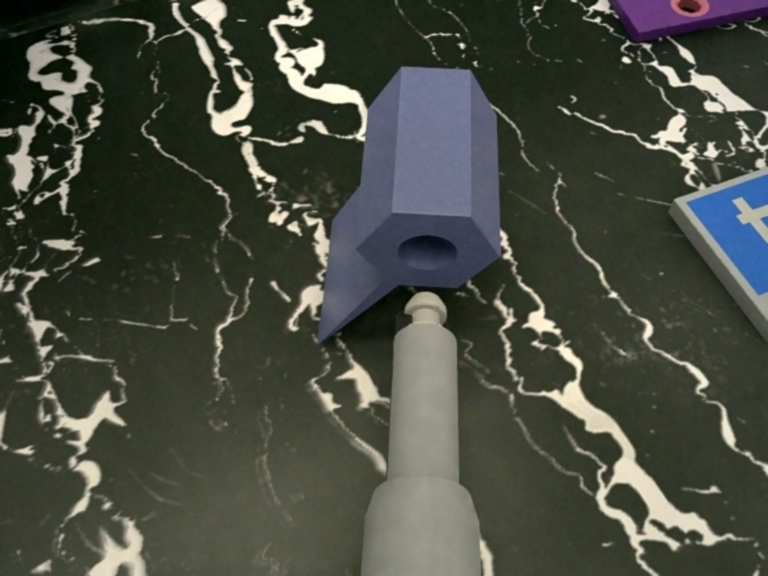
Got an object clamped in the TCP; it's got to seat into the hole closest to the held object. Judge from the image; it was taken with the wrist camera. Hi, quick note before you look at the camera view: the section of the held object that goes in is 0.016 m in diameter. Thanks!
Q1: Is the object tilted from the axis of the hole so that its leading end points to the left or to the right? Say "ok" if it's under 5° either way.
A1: ok
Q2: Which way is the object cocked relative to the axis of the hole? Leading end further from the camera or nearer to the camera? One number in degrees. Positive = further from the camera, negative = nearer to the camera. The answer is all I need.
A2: 10
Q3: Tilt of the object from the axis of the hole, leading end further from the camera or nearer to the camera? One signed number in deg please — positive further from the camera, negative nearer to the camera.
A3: 10
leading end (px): (425, 301)
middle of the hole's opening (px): (427, 253)
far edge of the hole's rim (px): (426, 269)
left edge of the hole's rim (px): (397, 252)
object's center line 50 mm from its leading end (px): (422, 471)
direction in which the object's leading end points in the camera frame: [0.05, -0.74, 0.67]
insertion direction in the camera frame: [0.06, -0.85, 0.53]
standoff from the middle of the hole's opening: 15.4 mm
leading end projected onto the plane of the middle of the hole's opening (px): (427, 253)
